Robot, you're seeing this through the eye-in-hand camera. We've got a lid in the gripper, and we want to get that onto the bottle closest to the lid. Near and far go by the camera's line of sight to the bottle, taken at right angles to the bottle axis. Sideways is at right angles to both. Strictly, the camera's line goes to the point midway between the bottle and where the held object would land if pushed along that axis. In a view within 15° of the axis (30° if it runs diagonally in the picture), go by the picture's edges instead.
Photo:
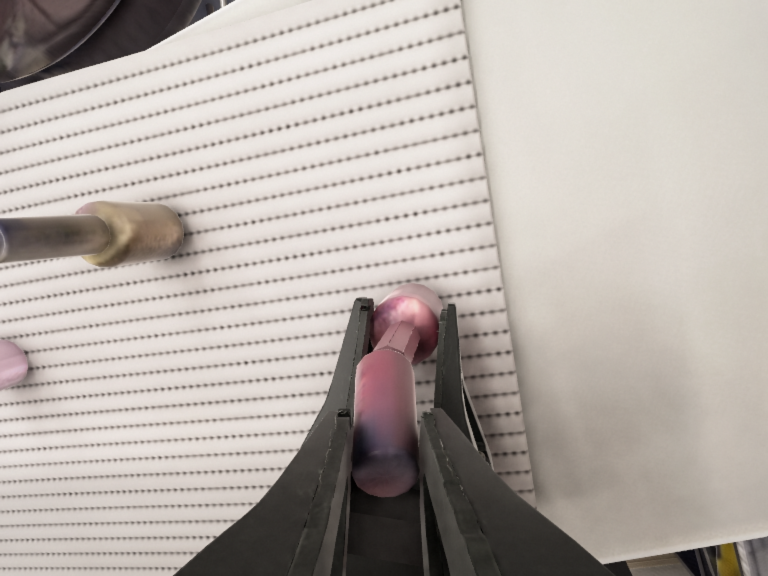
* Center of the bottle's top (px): (388, 366)
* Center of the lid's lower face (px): (384, 372)
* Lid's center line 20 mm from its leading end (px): (385, 426)
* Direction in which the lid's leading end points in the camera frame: [0.00, -0.47, 0.88]
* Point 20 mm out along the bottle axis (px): (374, 395)
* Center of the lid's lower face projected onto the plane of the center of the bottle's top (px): (387, 365)
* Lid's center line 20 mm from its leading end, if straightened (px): (369, 403)
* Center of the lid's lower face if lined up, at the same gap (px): (385, 373)
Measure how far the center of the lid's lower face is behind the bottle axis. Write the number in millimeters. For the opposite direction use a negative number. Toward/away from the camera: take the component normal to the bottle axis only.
-0.2
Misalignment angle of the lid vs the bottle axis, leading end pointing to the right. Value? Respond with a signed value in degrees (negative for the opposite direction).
-16
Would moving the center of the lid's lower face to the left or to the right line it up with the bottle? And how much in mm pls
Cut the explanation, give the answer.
0.3 mm right
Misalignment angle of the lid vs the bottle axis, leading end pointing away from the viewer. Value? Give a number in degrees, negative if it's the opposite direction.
-13
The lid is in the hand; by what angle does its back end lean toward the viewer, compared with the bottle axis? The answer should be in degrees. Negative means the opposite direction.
-13
